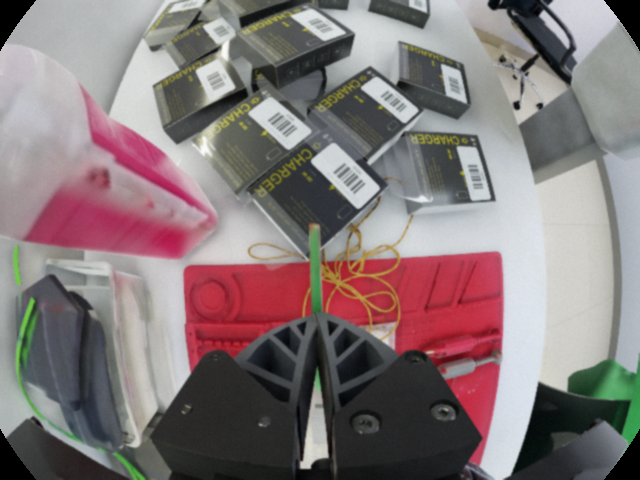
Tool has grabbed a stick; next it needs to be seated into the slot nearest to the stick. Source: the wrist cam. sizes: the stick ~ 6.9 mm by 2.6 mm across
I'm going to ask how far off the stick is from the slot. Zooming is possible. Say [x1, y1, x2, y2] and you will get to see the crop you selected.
[280, 340, 380, 440]
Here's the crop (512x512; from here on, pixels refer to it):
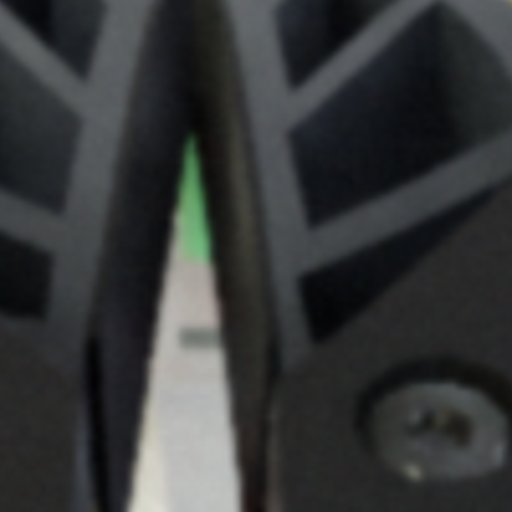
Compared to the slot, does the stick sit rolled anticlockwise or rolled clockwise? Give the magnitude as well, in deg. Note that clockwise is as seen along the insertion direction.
Unclear from this view: probably between 26° clockwise and 2° anticlockwise. A closer look or another angle would help.
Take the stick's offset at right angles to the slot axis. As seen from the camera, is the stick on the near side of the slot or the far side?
far
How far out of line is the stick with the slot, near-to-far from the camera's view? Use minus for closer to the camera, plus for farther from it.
+8.9 mm
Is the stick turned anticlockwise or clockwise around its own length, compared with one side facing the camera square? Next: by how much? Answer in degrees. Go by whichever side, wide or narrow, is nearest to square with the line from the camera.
Unclear from this view: probably between 25° clockwise and 3° anticlockwise. A closer look or another angle would help.
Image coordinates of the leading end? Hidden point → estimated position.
(205, 259)
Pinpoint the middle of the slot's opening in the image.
(208, 338)
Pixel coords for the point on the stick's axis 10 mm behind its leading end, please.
(203, 226)
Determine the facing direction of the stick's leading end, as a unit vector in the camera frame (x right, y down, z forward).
[0.02, 0.86, 0.50]
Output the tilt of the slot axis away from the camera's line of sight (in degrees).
28
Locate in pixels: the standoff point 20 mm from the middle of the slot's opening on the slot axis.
(205, 265)
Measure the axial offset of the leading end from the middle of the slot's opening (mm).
6.8
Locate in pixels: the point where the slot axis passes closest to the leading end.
(207, 315)
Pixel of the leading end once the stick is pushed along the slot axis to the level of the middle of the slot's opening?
(206, 284)
